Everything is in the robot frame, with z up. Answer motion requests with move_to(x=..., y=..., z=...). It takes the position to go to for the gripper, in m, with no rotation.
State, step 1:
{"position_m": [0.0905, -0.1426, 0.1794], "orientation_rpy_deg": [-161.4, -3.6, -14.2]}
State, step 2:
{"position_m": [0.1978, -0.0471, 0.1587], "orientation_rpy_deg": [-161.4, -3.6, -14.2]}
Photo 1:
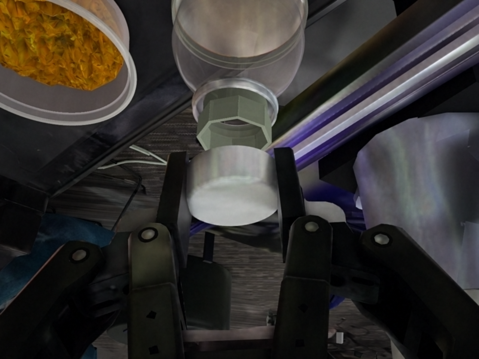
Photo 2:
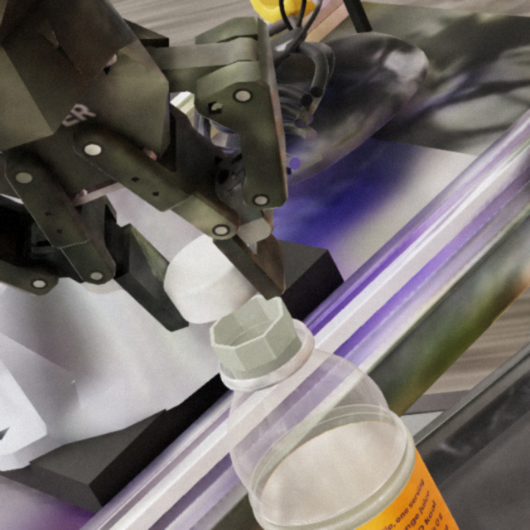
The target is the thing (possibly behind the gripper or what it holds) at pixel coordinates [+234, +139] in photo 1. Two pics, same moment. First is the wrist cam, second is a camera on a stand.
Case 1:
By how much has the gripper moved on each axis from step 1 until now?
[0.1073, 0.0955, -0.0207]

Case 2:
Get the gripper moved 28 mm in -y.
move_to(x=0.1978, y=-0.0751, z=0.1587)
